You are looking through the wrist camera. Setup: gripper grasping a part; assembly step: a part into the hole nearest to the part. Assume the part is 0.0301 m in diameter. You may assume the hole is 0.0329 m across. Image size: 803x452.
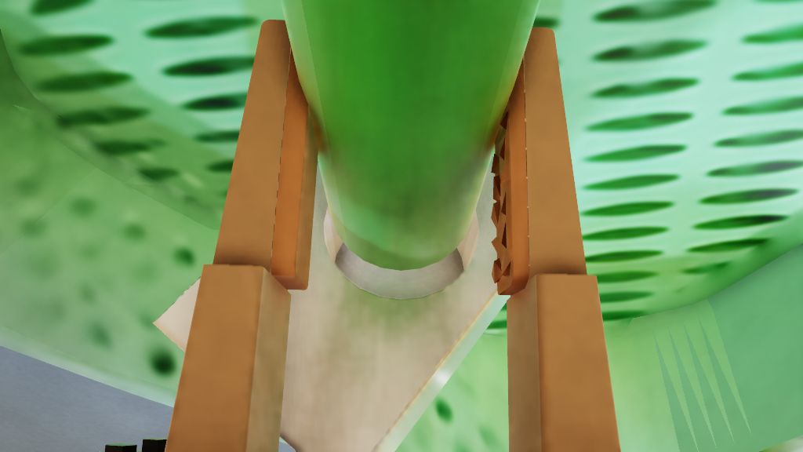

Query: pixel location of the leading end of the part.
(401, 201)

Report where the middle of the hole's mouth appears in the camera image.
(401, 225)

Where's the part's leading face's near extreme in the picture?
(398, 270)

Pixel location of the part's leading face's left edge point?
(329, 198)

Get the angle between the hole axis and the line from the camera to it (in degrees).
26.9

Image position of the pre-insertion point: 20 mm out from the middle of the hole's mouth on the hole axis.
(404, 176)

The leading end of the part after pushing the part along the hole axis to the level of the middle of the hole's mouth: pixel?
(401, 210)

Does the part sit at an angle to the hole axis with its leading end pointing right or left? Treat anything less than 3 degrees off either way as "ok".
ok

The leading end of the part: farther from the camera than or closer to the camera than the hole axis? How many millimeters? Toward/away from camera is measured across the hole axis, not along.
4 mm farther

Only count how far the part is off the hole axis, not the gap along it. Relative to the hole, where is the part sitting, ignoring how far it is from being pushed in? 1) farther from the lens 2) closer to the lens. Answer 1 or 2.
1

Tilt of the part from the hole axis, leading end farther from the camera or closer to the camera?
farther

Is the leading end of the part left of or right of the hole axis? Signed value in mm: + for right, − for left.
0
